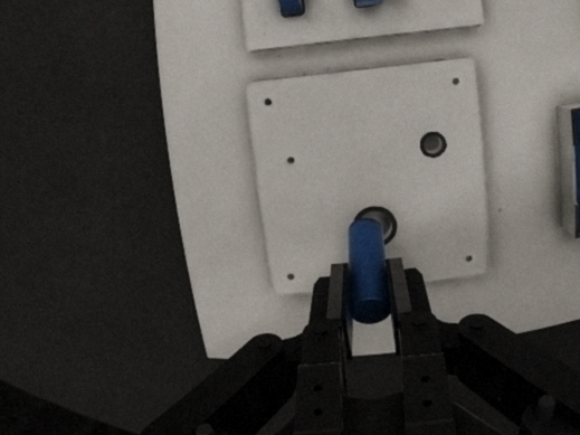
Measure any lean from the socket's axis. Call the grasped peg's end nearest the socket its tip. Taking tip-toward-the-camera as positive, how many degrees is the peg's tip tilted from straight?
21.0 degrees
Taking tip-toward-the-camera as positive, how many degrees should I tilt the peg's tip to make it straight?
-21.0 degrees
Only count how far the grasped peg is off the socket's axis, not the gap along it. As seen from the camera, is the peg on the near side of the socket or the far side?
near
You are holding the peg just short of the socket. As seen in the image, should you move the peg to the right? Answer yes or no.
Yes
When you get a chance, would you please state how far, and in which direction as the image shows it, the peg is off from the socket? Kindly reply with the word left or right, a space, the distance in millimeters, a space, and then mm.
left 4.7 mm
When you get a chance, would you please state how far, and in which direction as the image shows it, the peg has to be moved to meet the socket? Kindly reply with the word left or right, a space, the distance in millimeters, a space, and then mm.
right 4.7 mm
